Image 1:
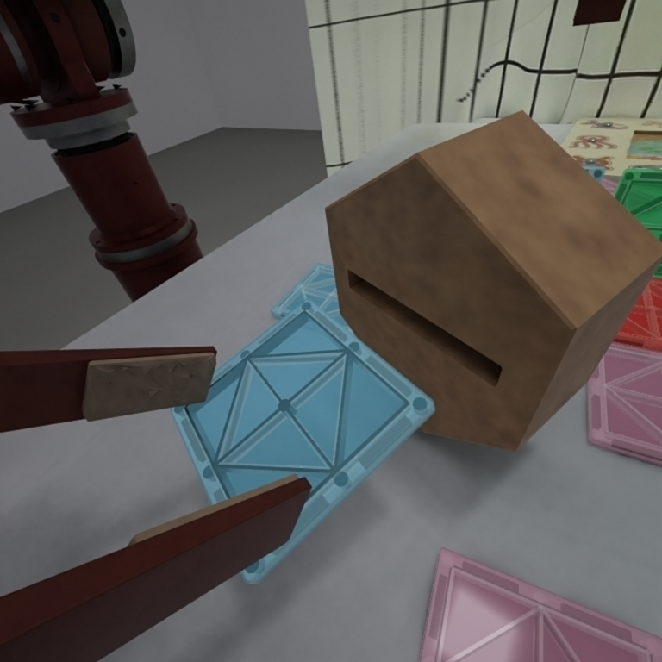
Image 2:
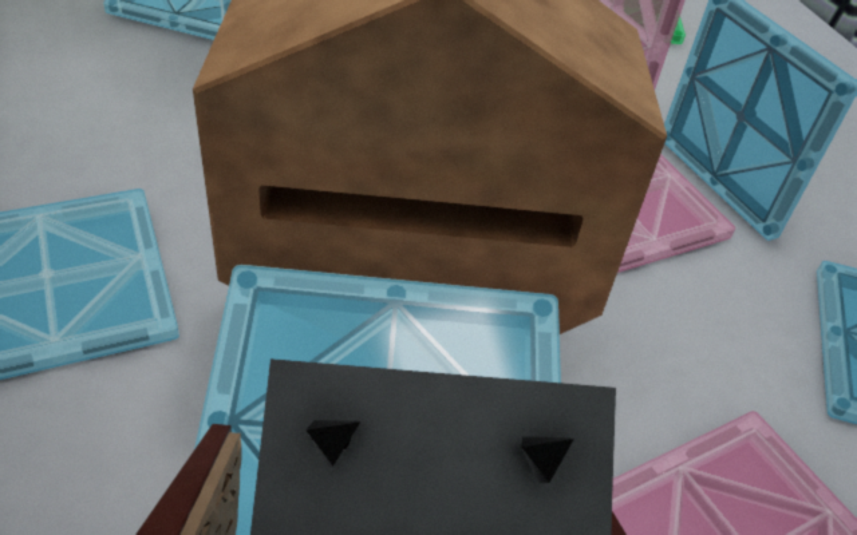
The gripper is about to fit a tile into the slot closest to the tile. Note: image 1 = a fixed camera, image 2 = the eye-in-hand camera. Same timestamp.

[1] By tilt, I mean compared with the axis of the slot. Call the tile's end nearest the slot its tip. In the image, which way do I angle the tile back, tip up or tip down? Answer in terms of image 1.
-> Tip down
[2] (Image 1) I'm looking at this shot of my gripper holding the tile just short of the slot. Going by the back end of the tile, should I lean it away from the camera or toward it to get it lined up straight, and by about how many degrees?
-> Toward the camera, 10°
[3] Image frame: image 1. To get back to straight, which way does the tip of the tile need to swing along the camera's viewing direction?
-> Away from the camera
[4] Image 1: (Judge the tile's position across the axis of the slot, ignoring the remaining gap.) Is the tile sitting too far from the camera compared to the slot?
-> Yes
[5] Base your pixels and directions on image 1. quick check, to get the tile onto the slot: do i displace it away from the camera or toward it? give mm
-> toward the camera, 4.9 mm
